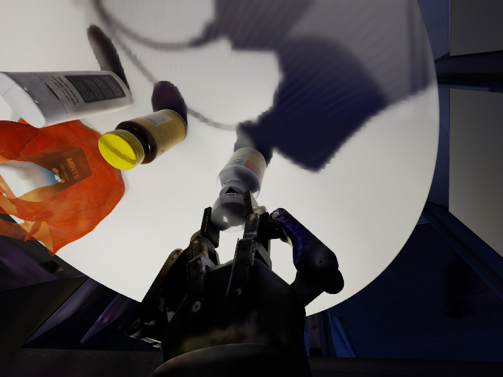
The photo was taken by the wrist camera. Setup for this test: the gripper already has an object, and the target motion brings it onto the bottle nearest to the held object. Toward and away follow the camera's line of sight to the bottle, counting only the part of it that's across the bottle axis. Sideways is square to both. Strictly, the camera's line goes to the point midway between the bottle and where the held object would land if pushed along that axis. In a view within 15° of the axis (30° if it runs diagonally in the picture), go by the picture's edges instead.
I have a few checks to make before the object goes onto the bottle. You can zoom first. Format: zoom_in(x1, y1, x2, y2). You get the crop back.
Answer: zoom_in(190, 150, 290, 250)
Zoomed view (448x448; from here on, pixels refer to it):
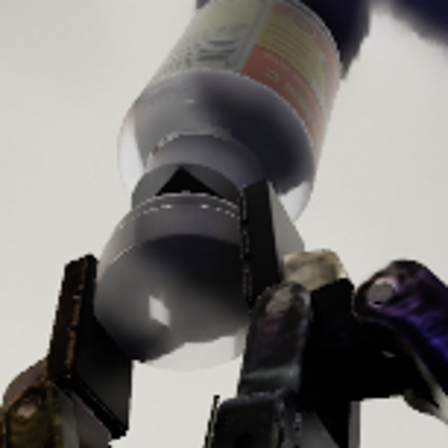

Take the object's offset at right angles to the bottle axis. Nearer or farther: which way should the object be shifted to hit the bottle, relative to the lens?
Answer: Farther

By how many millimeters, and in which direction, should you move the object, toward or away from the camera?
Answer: 3.9 mm away from the camera

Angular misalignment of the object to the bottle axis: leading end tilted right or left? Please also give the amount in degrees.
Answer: Left, 14°

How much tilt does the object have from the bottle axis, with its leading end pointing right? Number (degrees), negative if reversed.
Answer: -14

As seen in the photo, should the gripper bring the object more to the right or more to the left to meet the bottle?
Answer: It should bring it more to the left.

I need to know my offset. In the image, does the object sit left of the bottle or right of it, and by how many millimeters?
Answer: Right of it, 2.9 mm

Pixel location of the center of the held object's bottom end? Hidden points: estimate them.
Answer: (186, 257)

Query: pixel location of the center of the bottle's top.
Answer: (191, 216)

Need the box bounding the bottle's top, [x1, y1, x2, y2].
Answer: [130, 162, 253, 267]

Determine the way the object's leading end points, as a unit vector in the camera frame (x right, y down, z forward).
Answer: [-0.08, -0.54, 0.83]

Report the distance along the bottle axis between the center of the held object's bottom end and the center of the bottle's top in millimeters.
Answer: 19.5 mm

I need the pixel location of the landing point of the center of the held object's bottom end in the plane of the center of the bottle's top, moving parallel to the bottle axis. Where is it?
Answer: (207, 210)
